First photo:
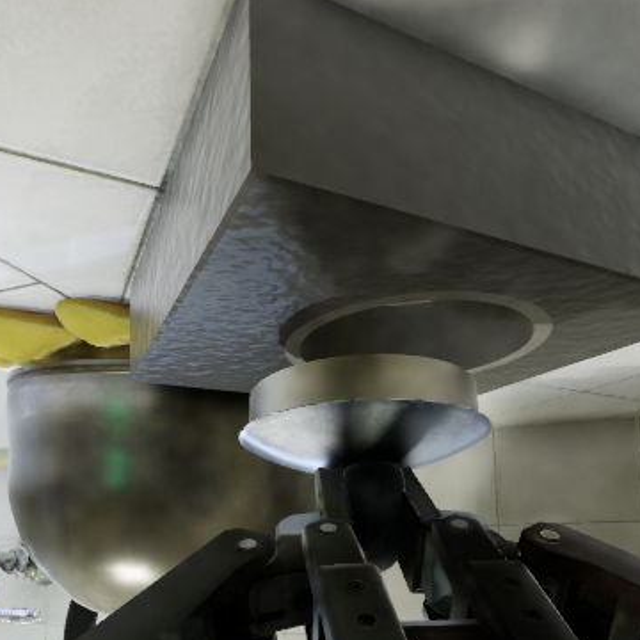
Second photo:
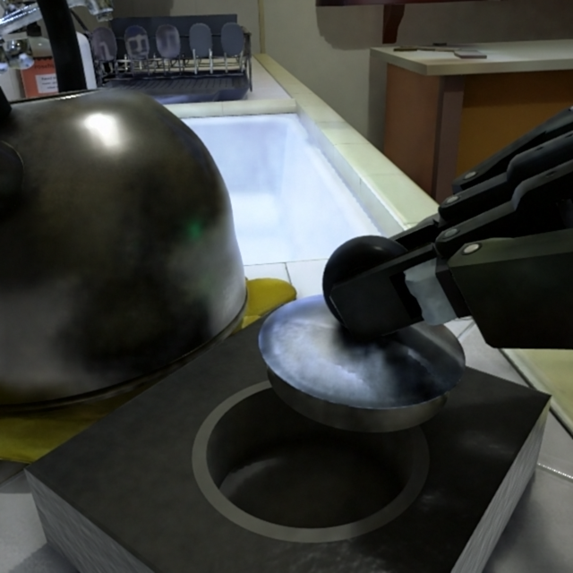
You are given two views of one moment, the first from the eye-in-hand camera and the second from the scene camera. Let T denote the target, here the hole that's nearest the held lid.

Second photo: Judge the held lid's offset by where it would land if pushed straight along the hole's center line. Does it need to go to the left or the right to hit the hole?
left
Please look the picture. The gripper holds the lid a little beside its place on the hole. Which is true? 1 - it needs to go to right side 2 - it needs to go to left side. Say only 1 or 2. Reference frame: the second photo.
2
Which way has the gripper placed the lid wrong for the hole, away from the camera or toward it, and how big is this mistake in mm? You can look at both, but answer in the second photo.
Away from the camera, 17.3 mm.
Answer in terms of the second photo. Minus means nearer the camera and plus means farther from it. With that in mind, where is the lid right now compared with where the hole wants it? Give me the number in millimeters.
+17.3 mm
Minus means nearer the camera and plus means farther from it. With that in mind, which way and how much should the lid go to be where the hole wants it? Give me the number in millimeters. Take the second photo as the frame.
-17.3 mm
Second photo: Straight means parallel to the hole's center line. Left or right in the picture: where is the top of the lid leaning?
Right
